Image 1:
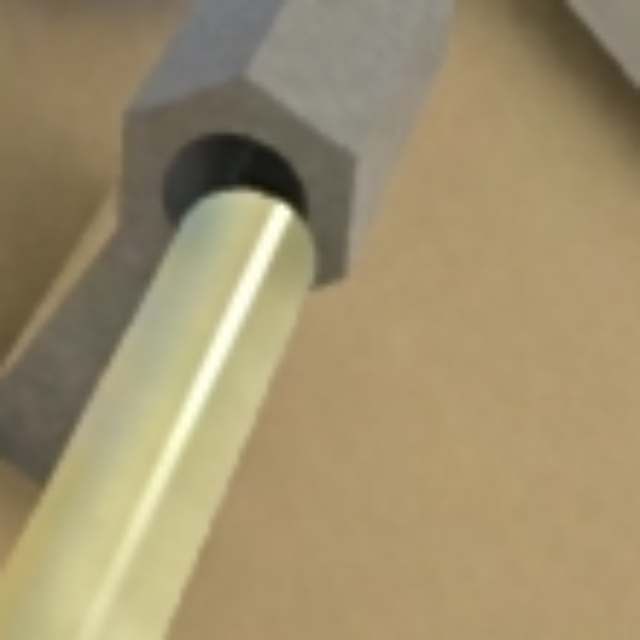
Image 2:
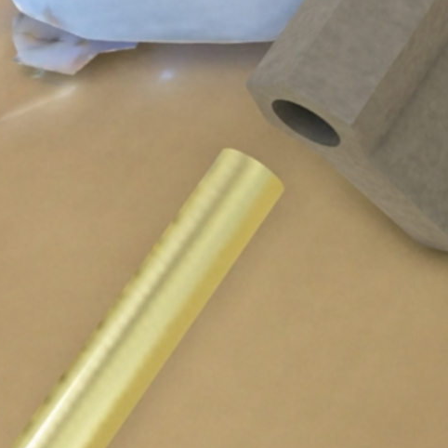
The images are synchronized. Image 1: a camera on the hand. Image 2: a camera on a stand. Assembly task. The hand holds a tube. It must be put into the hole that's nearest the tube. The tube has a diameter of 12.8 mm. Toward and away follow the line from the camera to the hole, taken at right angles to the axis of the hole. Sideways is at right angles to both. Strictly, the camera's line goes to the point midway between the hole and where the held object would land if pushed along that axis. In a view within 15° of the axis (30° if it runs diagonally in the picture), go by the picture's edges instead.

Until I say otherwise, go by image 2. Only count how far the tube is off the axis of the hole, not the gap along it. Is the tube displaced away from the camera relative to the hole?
No
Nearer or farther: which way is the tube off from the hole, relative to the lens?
Nearer
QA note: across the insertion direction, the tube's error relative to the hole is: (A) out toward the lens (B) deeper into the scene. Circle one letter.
A
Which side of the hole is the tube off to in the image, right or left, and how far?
Left, 3 mm
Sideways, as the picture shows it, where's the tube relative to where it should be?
Too far left
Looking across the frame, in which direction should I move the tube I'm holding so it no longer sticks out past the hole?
To the right.
